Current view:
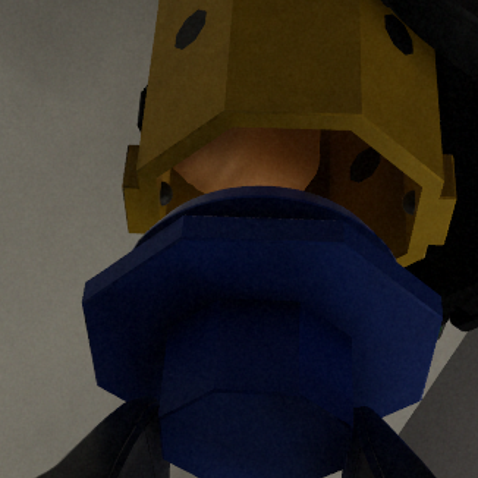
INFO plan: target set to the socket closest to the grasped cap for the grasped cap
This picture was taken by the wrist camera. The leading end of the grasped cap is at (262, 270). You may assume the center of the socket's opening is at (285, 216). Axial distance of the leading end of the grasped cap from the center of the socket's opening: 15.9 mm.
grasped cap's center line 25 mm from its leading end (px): (255, 418)
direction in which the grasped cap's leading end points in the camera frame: [0.08, -0.79, 0.60]
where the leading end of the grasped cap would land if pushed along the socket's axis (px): (266, 184)
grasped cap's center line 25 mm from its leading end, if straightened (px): (255, 425)
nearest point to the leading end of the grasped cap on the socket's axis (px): (282, 300)

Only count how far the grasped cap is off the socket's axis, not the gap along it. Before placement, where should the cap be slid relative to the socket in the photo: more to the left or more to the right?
It should be slid more to the right.

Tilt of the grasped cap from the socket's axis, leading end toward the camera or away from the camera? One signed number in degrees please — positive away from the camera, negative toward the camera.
+4

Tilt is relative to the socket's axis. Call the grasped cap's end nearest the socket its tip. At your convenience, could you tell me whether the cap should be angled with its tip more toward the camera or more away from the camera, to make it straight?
Toward

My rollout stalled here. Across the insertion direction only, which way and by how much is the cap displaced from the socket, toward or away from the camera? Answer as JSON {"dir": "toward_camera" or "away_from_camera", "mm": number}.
{"dir": "toward_camera", "mm": 7.6}

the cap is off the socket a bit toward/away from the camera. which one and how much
toward, 7.6 mm
